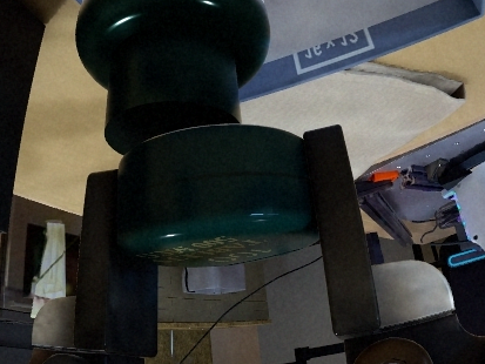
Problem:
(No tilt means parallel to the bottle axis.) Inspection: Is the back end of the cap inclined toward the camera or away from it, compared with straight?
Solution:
The back end is inclined 2° away from the camera.
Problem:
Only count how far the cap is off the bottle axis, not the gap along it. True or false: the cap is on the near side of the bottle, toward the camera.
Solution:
True
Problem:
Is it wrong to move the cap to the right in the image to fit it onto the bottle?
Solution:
Yes
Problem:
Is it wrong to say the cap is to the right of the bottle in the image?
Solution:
No
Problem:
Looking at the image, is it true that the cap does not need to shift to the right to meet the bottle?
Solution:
Yes
